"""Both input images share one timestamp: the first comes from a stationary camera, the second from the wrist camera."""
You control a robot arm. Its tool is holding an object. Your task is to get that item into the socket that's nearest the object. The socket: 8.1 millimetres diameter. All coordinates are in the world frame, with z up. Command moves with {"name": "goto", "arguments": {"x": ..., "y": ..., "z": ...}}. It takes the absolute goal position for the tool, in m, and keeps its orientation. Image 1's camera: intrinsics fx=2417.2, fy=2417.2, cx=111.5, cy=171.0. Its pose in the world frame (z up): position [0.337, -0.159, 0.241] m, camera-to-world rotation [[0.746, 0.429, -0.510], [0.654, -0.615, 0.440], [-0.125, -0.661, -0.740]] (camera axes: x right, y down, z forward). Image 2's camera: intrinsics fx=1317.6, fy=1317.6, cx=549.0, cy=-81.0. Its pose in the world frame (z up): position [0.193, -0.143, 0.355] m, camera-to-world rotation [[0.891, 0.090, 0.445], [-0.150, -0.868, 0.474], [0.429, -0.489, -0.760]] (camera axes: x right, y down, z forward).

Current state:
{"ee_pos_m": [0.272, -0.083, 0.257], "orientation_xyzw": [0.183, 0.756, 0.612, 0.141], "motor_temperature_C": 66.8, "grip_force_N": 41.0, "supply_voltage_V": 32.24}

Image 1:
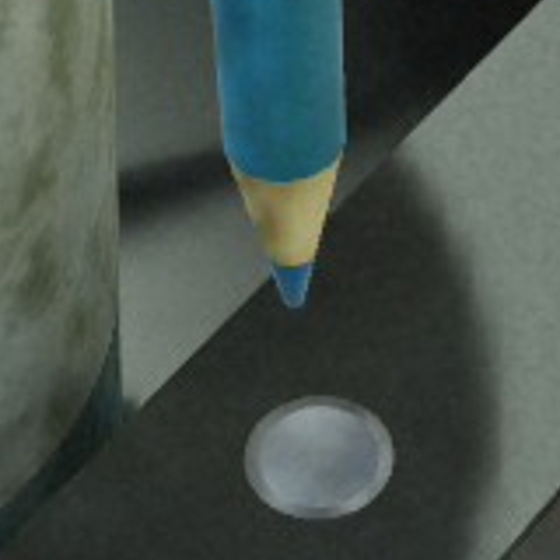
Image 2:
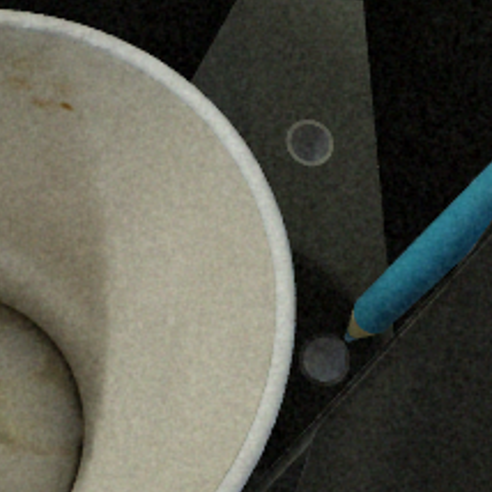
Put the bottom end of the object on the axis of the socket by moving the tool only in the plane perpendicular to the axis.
{"name": "goto", "arguments": {"x": 0.273, "y": -0.083, "z": 0.257}}

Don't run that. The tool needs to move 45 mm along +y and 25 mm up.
{"name": "goto", "arguments": {"x": 0.272, "y": -0.038, "z": 0.282}}
